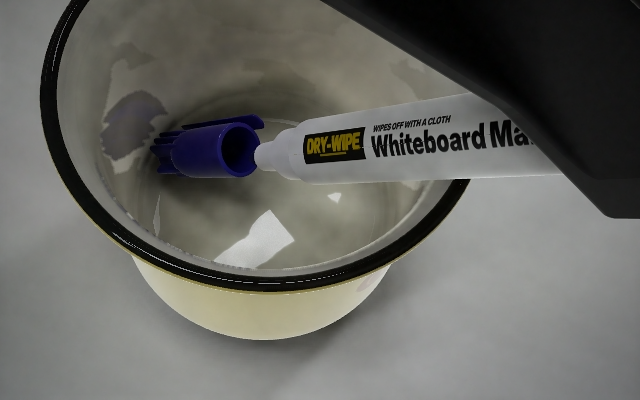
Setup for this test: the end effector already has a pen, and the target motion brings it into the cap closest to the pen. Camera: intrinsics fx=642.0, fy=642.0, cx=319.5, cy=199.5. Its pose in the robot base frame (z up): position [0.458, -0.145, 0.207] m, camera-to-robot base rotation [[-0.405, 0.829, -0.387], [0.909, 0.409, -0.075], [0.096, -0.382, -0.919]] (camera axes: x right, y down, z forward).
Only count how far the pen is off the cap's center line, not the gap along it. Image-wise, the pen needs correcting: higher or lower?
Higher

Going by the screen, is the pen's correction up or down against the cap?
The correction is up on the screen.

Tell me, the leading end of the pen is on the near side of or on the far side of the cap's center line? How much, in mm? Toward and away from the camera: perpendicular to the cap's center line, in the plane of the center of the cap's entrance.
Near side, 5 mm

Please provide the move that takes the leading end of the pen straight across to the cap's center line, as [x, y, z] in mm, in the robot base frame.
[-5.5, 1.8, -1.7]

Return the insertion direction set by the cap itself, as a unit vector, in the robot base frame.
[0.00, -0.69, -0.72]

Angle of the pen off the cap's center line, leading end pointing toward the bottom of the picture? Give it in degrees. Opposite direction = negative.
1

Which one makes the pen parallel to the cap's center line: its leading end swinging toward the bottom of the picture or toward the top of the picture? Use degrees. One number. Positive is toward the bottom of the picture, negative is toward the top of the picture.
-1

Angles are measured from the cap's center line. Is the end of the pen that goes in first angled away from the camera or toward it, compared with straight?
away

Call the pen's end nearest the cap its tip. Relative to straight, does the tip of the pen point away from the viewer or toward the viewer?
away

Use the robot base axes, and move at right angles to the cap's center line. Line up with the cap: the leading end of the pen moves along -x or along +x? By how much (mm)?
-x, 6 mm
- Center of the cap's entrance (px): [240, 149]
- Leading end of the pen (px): [250, 158]
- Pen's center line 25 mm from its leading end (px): [306, 152]
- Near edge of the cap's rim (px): [221, 151]
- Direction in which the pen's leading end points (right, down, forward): [-0.61, 0.00, 0.80]
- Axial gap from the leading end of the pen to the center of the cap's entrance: 11 mm
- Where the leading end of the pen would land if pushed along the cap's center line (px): [225, 160]
